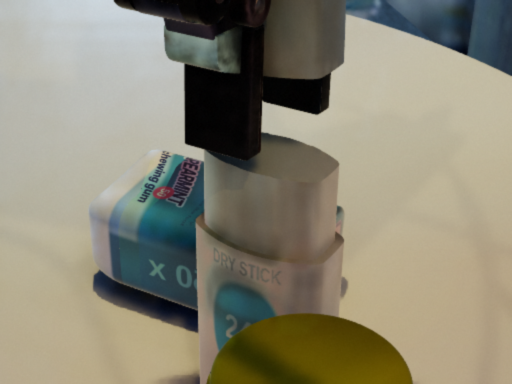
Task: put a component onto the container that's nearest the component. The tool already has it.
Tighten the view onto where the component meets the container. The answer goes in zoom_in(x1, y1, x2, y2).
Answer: zoom_in(90, 0, 350, 260)
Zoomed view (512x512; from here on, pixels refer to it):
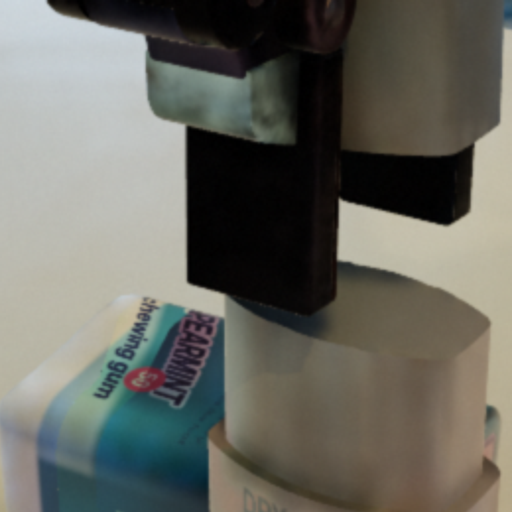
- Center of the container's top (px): (355, 304)
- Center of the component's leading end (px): (341, 110)
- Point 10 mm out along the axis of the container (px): (356, 243)
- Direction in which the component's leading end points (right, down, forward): [0.00, 0.87, 0.49]
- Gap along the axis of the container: 25.9 mm
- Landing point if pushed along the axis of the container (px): (339, 269)
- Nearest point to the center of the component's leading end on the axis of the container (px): (359, 140)
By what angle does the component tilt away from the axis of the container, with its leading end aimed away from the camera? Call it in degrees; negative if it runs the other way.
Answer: -1
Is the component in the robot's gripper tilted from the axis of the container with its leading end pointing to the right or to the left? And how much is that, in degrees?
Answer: 1° right
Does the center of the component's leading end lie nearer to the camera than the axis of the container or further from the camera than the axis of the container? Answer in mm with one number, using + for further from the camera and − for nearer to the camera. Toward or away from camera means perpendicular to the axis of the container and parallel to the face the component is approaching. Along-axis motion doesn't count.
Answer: 11.3
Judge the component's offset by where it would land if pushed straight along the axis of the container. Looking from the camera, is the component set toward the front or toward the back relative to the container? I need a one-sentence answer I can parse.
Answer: It is set toward the back.
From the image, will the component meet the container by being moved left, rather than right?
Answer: No
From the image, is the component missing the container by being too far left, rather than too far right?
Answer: Yes
